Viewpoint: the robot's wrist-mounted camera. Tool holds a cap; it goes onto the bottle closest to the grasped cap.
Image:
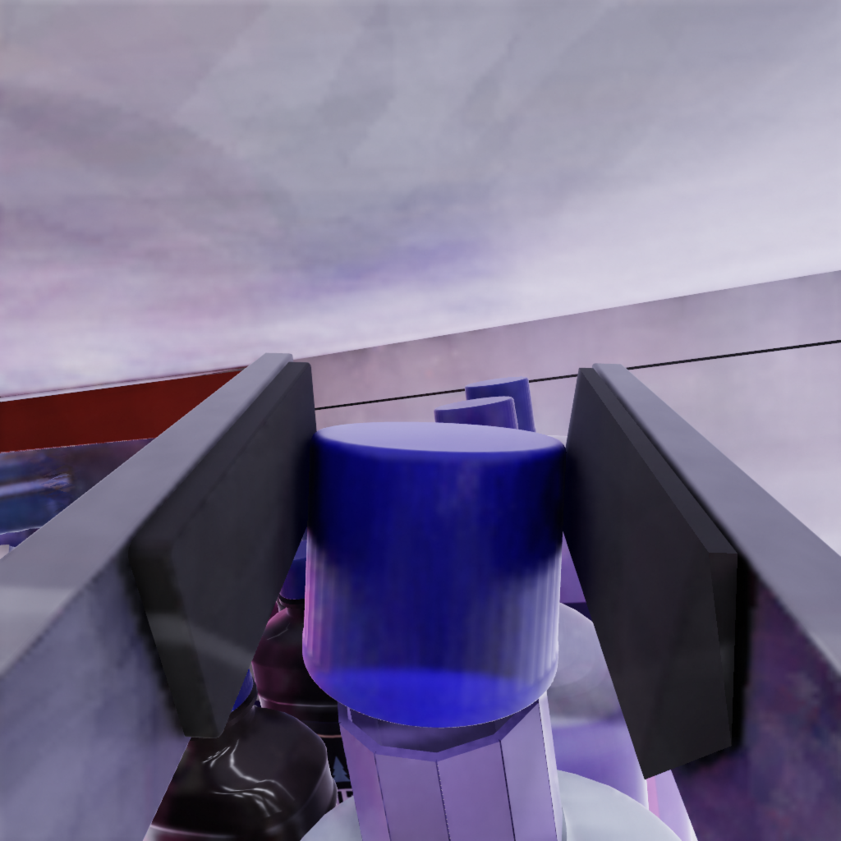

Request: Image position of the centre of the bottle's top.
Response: [437, 674]

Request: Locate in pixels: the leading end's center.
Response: [429, 640]

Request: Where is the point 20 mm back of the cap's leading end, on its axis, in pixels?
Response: [434, 516]

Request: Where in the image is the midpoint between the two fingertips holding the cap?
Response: [438, 433]

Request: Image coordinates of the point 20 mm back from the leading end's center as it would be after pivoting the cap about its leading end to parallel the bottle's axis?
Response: [409, 520]

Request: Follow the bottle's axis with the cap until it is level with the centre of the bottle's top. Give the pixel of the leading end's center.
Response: [435, 675]

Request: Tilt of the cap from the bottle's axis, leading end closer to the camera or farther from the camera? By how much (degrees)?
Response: 2° closer

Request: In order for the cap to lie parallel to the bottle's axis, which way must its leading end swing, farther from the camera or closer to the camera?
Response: Farther

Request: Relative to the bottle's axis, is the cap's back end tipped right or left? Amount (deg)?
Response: 11° right
